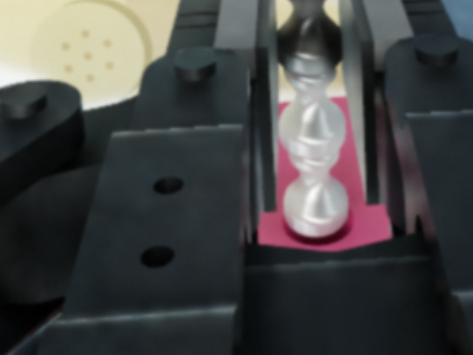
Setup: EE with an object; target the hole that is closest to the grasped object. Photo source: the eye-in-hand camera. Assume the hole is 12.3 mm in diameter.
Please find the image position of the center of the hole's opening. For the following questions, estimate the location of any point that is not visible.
(318, 220)
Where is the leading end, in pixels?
(316, 215)
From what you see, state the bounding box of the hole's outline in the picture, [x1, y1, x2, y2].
[281, 196, 354, 245]
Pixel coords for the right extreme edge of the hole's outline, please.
(354, 219)
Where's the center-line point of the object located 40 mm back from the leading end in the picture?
(308, 12)
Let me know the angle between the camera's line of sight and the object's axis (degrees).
46°
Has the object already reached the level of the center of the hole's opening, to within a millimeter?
yes
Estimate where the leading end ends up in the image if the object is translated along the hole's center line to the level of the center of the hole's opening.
(316, 219)
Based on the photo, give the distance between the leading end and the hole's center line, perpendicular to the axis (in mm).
0.3 mm
